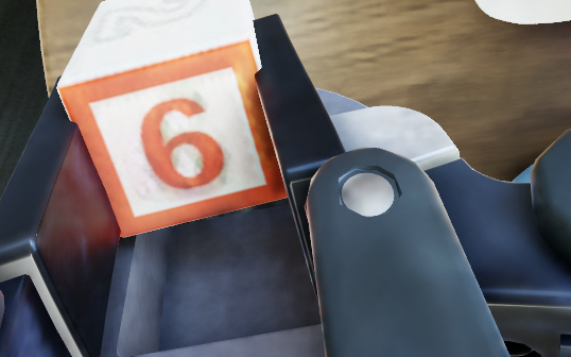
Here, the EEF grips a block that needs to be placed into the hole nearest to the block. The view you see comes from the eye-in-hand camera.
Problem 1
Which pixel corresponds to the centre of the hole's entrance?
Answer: (230, 224)
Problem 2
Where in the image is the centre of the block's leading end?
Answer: (207, 153)
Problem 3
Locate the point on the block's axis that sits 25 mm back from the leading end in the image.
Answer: (170, 37)
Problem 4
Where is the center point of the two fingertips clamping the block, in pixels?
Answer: (185, 89)
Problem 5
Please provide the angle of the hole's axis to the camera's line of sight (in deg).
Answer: 40°
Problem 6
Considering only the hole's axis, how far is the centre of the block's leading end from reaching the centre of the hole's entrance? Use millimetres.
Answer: 5.3 mm
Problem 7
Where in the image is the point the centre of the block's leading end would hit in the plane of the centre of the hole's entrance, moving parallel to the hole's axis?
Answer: (214, 174)
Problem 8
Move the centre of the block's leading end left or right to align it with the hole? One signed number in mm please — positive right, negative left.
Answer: 0.1
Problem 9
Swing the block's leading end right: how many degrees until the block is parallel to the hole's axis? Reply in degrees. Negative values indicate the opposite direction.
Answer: -1
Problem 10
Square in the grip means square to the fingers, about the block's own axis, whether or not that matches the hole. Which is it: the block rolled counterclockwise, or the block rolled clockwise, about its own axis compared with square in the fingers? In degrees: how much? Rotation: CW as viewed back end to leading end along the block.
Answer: clockwise, 3°
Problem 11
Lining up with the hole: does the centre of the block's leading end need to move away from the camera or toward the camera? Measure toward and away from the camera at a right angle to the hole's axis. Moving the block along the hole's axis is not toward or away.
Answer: toward
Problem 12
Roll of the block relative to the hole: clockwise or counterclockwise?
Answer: counterclockwise
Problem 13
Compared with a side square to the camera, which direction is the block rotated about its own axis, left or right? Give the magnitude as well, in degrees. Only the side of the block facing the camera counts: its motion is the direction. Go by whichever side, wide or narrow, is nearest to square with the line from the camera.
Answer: left, 13°
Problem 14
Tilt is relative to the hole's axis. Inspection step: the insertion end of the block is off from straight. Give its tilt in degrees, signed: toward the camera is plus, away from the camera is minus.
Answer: 4°
